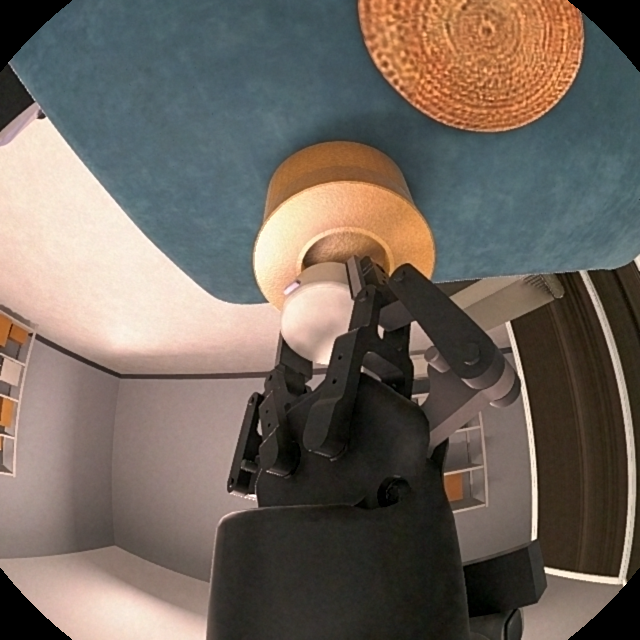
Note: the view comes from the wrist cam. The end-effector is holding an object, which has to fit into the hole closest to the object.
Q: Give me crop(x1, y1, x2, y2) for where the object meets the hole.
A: crop(240, 180, 440, 380)
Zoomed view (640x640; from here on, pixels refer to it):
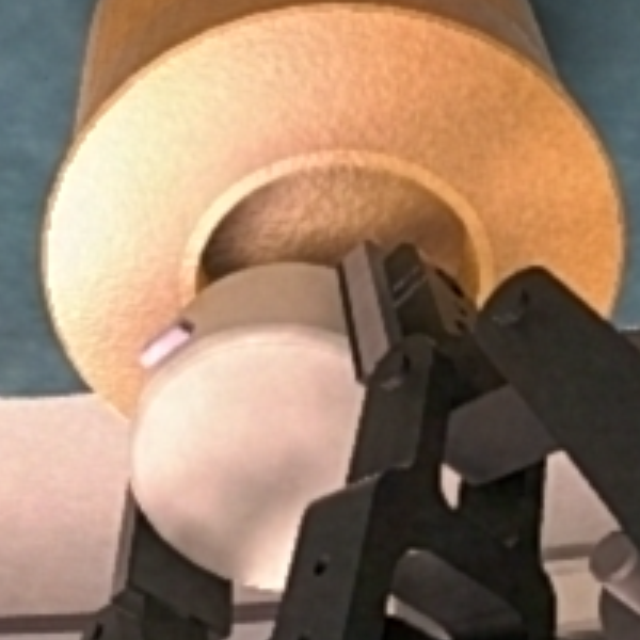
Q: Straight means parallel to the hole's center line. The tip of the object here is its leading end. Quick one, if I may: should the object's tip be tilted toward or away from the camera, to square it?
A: Toward
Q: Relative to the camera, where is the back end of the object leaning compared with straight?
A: Toward the camera
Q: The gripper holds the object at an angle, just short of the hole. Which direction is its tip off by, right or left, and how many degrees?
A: Right, 5.2 degrees
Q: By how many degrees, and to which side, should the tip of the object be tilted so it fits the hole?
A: 5.2° to the left
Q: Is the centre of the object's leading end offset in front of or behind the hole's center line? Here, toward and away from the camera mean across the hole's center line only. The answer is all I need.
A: behind
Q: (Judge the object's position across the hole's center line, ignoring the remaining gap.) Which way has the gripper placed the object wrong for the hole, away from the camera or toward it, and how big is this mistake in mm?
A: Away from the camera, 13.1 mm.
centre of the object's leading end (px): [295, 394]
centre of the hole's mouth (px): [338, 291]
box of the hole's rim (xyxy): [194, 165, 480, 395]
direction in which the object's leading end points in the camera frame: [0.12, -0.56, 0.82]
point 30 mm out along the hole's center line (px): [350, 396]
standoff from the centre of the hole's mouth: 14.3 mm
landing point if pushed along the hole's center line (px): [293, 346]
